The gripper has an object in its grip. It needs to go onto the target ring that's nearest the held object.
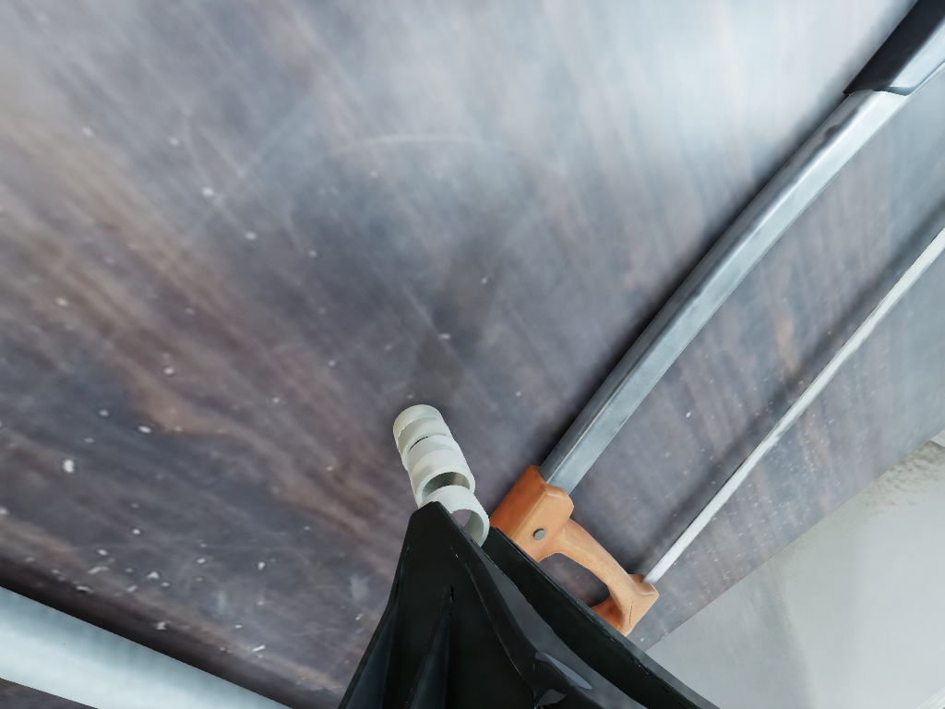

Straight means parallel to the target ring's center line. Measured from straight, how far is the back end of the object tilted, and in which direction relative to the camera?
7°, toward the camera
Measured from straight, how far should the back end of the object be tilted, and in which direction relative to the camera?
7°, away from the camera
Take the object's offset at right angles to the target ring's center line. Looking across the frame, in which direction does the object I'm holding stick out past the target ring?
To the left.
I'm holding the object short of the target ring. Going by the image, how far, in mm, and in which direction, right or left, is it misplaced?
2.1 mm, left
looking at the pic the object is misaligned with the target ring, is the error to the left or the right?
to the left
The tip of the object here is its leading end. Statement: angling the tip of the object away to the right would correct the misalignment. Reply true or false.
true
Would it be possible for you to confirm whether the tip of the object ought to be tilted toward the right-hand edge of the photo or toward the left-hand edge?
It ought to be tilted toward the right-hand edge.
